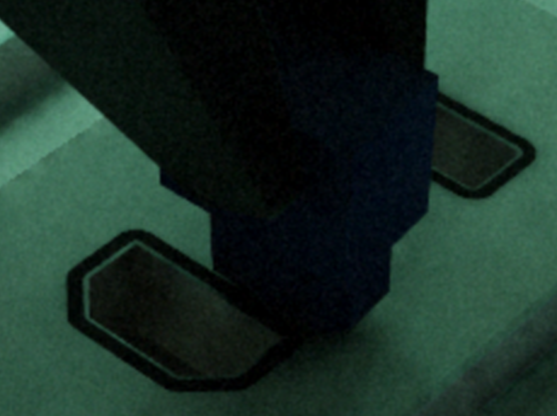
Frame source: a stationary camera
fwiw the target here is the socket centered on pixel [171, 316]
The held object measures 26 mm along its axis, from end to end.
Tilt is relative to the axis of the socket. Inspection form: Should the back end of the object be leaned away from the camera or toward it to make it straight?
The back end should be leaned 5° away from the camera.

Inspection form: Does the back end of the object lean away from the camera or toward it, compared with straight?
The back end leans 5° toward the camera.

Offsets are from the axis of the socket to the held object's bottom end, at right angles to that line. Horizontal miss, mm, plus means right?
11 mm

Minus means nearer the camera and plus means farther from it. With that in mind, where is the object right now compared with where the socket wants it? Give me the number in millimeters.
+3 mm

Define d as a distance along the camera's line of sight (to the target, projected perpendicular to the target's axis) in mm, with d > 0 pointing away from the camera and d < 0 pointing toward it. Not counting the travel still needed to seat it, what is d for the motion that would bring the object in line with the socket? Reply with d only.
-3

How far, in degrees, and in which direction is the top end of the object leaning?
2° to the left

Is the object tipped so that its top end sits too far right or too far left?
left

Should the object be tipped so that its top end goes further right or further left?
right
